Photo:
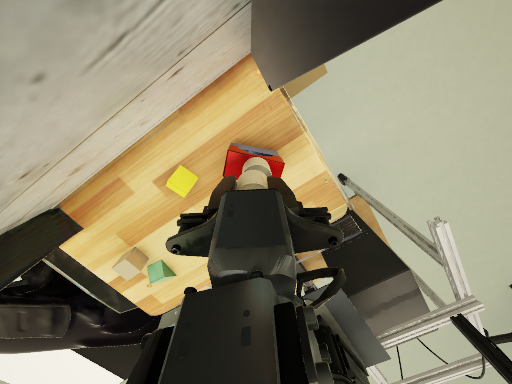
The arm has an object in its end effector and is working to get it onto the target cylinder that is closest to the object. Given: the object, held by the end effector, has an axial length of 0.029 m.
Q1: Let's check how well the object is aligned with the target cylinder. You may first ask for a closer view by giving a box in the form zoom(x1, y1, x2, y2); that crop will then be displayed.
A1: zoom(200, 130, 300, 230)
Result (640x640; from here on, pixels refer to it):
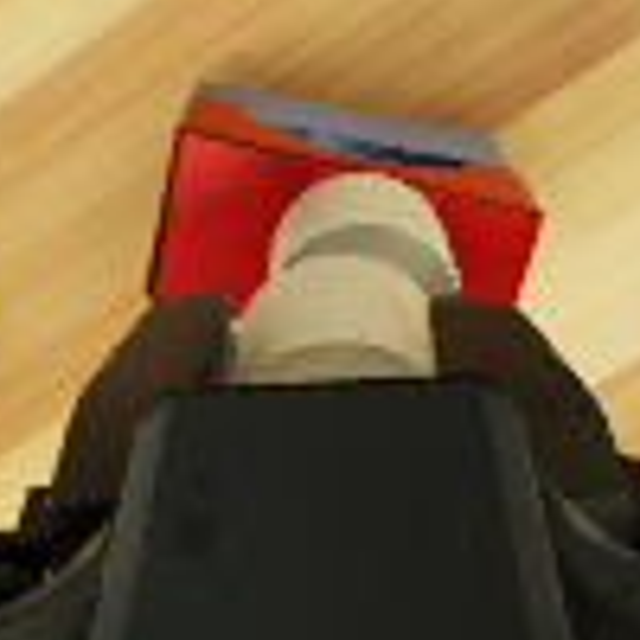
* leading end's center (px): [340, 350]
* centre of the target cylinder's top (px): [365, 319]
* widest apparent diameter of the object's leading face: 207 px
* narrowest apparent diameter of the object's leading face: 189 px
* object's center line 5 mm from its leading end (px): [340, 365]
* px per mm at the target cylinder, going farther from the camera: 6.7
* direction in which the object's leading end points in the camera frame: [-0.02, -0.43, 0.90]
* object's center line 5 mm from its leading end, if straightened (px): [341, 364]
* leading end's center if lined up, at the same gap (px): [367, 336]
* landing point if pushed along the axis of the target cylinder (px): [339, 333]
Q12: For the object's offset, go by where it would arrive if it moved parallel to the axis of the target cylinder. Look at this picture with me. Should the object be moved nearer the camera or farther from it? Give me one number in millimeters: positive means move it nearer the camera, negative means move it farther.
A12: +1.7 mm
